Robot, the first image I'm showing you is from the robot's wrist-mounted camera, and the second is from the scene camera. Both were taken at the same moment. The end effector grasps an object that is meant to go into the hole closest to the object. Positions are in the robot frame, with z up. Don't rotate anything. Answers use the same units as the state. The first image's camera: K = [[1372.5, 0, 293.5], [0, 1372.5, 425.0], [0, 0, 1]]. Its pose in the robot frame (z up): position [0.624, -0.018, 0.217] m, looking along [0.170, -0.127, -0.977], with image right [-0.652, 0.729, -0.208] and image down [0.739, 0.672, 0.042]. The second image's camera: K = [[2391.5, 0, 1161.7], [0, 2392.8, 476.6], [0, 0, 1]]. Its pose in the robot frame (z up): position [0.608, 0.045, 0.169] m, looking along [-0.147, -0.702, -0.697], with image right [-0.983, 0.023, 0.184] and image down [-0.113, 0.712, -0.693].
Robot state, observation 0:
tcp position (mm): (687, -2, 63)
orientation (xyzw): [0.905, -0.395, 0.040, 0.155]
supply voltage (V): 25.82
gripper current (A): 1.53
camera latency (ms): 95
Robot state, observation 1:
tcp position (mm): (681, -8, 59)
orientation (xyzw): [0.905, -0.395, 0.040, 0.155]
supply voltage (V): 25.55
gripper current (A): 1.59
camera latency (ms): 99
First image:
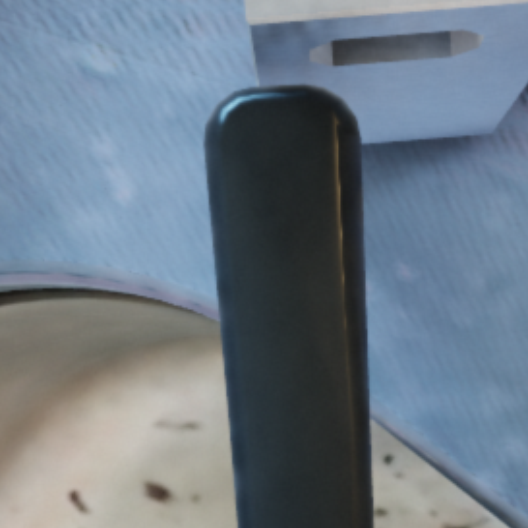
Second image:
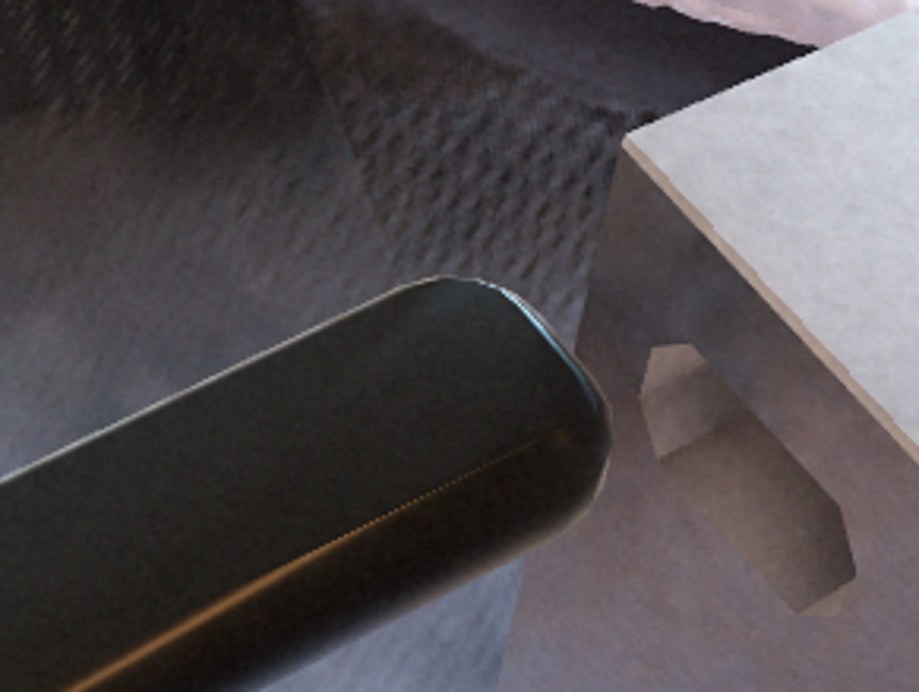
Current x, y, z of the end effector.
(681, -8, 59)
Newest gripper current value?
1.59 A
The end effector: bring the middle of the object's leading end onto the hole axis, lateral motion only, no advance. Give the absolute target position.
(671, 1, 58)
